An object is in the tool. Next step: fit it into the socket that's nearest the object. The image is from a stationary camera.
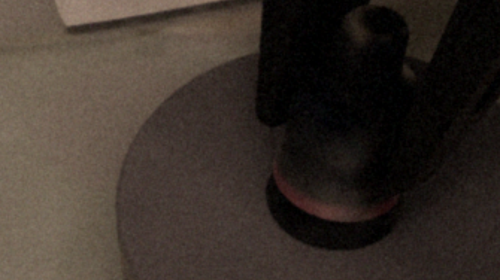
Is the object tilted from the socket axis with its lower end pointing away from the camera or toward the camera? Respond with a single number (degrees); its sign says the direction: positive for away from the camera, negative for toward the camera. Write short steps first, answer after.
If it were straight, the object would be seen about 39° from end-on
It's seen about 50° from end-on
Its back end leans 50 - 39 = 11° away from the camera, so its lower end points toward the camera
Answer: -11
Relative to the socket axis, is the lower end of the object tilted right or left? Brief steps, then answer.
Lower end at [336, 179]
30 mm back along its center line: [375, 27]
If it were straight, that would be at [355, 47]
The difference has a component of 17.7 px right
At about 7.12 px/mm, that's 17.7 / 7.12 = 2.5 mm
Its back end leans asin(2.5 / 30) = 5° that way, so its lower end points left
Answer: left
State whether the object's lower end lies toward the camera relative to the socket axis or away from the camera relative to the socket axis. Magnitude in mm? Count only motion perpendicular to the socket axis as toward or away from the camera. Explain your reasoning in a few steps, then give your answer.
Lower end at [336, 179], socket at [334, 195]
Gap along the axis ≈ 3.6 mm
Pushed straight in, it lands at [334, 193]
Its miss has a component of 1.6 px away from the camera
Scale that way ≈ 4.68 px/mm
Offset = 1.6 / 4.68 = 0.3 mm
Answer: away, 0.3 mm
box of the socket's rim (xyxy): [265, 143, 404, 250]
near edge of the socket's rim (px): [326, 249]
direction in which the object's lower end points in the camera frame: [-0.05, 0.72, 0.69]
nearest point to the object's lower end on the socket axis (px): [336, 181]
